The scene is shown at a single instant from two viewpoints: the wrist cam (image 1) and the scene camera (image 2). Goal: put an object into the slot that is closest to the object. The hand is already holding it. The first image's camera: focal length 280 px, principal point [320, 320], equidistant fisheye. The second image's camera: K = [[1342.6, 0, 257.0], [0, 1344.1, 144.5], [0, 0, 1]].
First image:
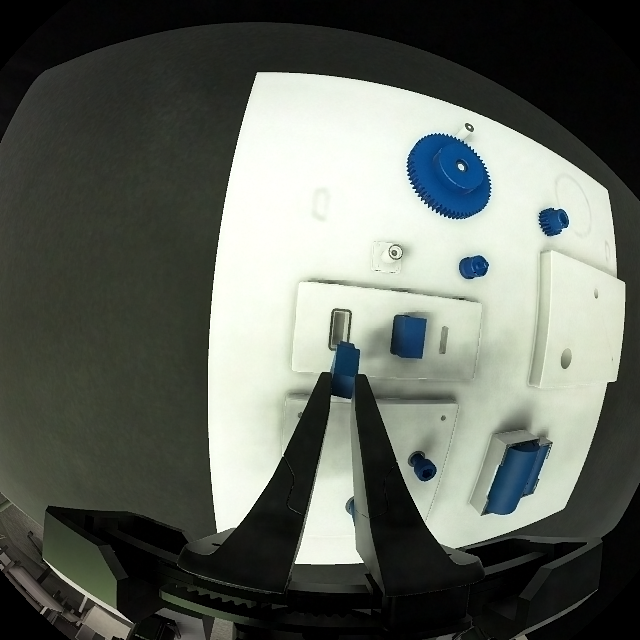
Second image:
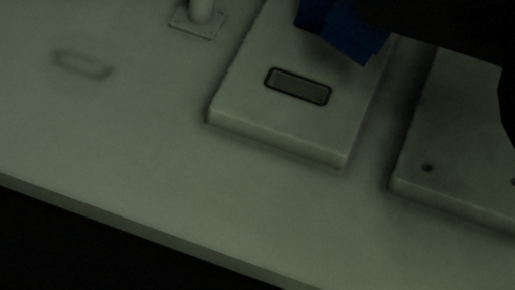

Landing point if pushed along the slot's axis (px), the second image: [329, 99]
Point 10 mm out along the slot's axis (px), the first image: [342, 331]
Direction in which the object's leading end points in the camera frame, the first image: [0.07, -0.25, 0.96]
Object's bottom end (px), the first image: [342, 360]
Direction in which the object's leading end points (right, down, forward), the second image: [-0.33, 0.53, 0.78]
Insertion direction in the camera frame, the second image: [-0.17, 0.69, 0.70]
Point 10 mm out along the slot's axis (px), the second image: [303, 65]
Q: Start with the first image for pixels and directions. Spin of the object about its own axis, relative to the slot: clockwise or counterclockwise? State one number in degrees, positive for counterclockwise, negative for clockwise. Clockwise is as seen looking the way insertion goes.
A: -8
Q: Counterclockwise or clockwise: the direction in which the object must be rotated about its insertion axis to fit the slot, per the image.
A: counterclockwise
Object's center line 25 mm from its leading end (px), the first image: [342, 385]
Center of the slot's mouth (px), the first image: [340, 330]
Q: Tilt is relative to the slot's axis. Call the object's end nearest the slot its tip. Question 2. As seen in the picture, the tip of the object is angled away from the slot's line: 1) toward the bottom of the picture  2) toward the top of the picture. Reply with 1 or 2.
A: 2
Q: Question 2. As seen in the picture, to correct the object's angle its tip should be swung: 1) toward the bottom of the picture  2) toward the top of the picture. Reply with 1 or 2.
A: 1
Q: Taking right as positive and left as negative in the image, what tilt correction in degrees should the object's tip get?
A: -7°
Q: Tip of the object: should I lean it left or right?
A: Left.
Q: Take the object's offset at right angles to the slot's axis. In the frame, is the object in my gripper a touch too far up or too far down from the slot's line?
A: down
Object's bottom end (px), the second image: [344, 46]
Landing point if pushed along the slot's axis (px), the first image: [335, 351]
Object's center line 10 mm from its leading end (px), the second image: [356, 28]
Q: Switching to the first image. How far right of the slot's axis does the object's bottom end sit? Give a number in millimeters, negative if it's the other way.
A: -2.3
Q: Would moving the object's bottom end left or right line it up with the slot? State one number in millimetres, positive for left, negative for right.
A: -2.3
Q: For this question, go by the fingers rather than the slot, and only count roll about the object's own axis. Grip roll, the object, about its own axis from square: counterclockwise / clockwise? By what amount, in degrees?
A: Clockwise, 10°
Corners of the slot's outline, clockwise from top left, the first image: [334, 311], [348, 312], [345, 348], [331, 347]
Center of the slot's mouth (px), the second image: [297, 86]
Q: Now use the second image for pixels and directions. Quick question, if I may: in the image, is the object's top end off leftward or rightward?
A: It is off 12° rightward.
